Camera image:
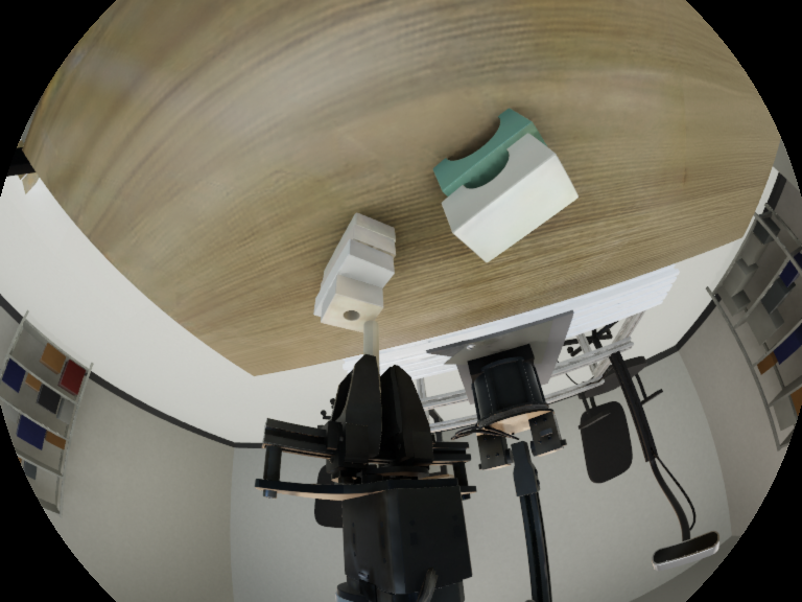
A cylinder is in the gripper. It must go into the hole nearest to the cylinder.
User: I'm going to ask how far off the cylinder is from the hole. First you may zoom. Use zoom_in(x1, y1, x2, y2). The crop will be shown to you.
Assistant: zoom_in(310, 280, 420, 390)
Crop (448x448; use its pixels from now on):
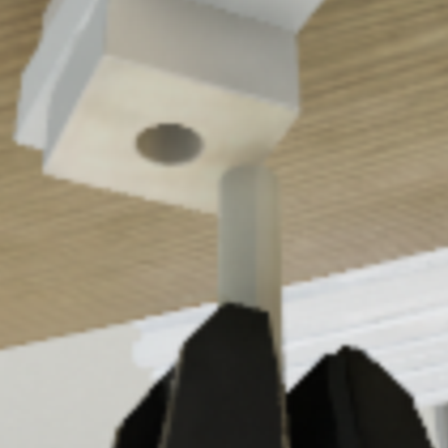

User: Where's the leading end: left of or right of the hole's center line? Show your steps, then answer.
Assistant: Leading end at [249, 183], hole at [169, 145]
Gap along the axis ≈ 3.9 mm
Pushed straight in, it lands at [248, 161]
Its miss has a component of 79.2 px right
Scale that way ≈ 6.87 px/mm
Offset = 79.2 / 6.87 = 11.5 mm
=> right

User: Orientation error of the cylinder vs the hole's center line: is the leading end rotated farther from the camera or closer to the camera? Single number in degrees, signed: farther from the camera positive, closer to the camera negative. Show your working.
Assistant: If it were straight, the cylinder would be seen about 55° from end-on
It's seen about 51° from end-on
Its rear end leans 55 - 51 = 4° closer to the camera, so its leading end points farther from the camera
=> +4

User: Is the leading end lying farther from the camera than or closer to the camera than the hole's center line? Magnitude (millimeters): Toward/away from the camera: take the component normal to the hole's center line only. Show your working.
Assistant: Leading end at [249, 183], hole at [169, 145]
Gap along the axis ≈ 3.9 mm
Pushed straight in, it lands at [248, 161]
Its miss has a component of 15.4 px farther from the camera
Scale that way ≈ 4.09 px/mm
Offset = 15.4 / 4.09 = 3.8 mm
=> farther, 3.8 mm

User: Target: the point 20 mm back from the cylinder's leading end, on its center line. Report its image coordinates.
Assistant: [249, 298]

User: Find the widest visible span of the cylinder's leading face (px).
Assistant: 60 px

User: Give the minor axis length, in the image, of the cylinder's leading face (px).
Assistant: 38 px

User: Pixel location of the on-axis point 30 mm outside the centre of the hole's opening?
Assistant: [166, 331]

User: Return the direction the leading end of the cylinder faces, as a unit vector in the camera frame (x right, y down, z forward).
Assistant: [-0.07, -0.72, 0.69]

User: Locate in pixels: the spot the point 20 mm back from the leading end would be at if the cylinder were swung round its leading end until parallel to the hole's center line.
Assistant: [253, 303]
